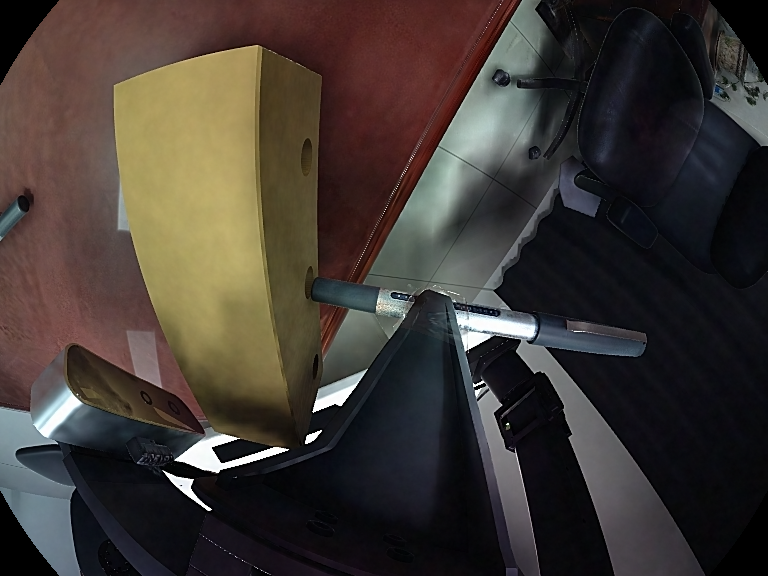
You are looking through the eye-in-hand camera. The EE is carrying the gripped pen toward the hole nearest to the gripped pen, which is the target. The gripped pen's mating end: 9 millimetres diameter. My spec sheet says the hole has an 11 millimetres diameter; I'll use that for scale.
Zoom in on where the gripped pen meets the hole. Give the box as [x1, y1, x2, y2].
[290, 230, 400, 340]
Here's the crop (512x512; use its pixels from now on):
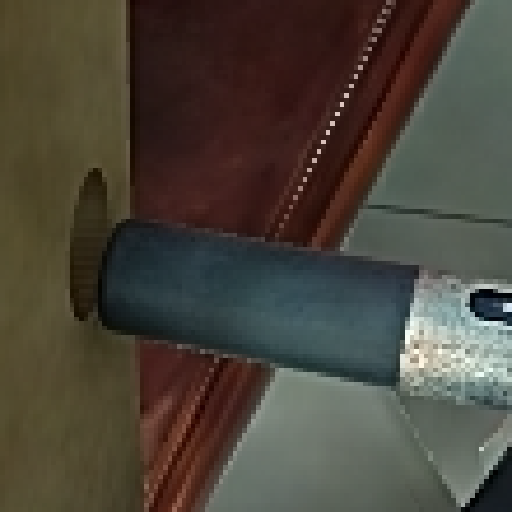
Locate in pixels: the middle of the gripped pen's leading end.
(112, 273)
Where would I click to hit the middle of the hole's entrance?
(89, 244)
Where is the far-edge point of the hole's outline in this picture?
(106, 247)
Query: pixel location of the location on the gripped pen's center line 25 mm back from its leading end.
(447, 335)
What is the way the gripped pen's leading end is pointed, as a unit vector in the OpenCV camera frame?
[-0.98, -0.18, 0.04]
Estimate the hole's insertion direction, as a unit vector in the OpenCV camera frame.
[-1.00, -0.10, -0.01]
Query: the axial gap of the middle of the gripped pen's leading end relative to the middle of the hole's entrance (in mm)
1.1 mm
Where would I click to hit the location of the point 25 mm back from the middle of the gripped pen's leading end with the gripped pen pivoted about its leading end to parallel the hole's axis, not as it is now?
(451, 306)
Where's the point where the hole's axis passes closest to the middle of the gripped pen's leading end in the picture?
(104, 246)
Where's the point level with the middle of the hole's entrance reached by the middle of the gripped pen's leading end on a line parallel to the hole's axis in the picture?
(98, 271)
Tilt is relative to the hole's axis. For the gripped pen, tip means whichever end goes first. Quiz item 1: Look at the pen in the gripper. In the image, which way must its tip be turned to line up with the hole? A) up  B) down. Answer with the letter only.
B
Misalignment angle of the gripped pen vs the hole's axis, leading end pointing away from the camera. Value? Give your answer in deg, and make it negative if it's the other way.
3
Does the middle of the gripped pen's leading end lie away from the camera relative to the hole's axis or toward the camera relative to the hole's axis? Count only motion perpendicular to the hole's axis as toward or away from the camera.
Away
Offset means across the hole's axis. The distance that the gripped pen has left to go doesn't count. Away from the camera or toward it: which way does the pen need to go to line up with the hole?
toward
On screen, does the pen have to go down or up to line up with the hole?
Up
